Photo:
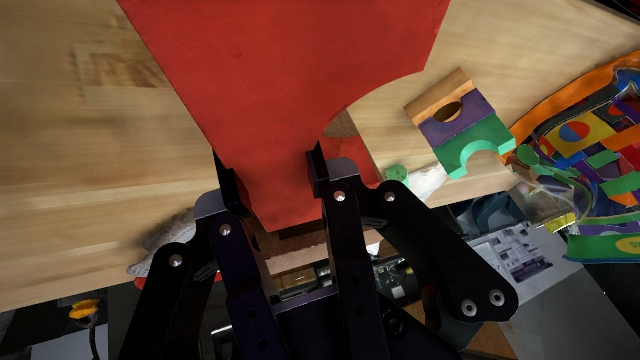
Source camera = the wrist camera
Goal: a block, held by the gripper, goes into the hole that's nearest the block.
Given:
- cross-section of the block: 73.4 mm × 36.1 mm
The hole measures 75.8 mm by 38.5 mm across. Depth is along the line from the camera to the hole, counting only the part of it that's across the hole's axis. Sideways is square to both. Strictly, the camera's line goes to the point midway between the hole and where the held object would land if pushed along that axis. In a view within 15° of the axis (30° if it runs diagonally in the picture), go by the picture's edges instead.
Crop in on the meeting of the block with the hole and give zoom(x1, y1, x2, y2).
zoom(180, 0, 540, 360)
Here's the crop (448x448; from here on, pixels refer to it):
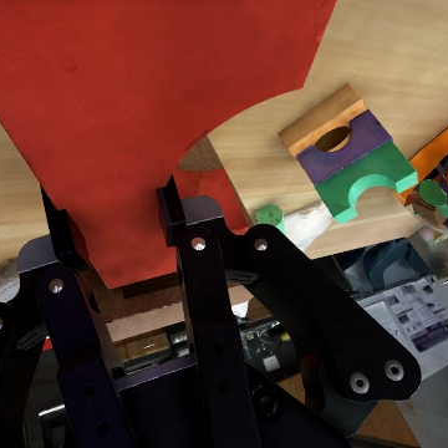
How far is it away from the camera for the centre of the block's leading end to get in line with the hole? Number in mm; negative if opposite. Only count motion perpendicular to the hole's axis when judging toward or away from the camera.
4
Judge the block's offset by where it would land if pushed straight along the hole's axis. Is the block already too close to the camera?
Yes
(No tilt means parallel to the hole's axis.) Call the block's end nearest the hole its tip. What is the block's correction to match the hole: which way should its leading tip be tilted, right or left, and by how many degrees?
Left, 12 degrees
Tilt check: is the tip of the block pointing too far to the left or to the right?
right
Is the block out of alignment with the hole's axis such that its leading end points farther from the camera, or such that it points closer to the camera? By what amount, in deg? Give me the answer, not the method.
11° farther
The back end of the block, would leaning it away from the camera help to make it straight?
Yes
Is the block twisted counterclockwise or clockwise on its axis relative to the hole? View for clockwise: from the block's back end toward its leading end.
Clockwise
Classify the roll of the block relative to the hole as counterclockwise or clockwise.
Clockwise
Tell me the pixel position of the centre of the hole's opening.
(176, 254)
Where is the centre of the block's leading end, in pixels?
(166, 243)
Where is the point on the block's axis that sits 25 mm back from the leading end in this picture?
(164, 222)
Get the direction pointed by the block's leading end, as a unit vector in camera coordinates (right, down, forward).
[0.02, 0.46, 0.89]
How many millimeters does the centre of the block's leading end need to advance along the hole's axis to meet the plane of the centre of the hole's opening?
13 mm
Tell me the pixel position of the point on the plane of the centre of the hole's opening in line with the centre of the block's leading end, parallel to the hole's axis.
(161, 253)
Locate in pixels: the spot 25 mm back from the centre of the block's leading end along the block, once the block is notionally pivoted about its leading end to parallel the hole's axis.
(177, 219)
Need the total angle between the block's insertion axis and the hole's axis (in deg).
16
